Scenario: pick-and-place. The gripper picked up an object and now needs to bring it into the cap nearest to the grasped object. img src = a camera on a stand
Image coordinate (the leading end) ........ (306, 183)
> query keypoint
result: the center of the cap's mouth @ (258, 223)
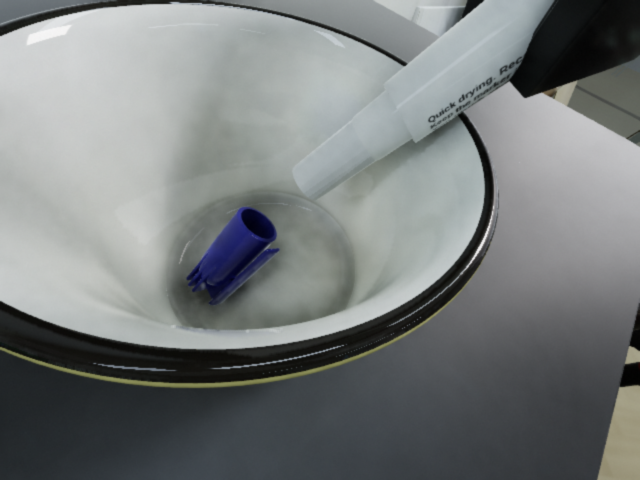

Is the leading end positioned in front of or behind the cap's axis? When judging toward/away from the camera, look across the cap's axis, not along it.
In front
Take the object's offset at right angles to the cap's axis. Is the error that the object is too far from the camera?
No
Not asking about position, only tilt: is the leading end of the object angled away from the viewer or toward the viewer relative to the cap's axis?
Away
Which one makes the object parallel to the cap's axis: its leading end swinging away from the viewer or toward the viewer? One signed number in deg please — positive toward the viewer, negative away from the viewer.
7.9
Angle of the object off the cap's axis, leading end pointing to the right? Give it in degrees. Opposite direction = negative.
-9.6
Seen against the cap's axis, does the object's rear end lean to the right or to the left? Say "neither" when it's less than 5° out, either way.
Right
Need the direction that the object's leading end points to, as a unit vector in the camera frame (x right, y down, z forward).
[-0.77, 0.43, 0.48]
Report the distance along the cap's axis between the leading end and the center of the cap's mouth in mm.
22.7 mm
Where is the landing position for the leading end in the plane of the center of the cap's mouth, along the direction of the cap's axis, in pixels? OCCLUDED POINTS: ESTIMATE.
(262, 230)
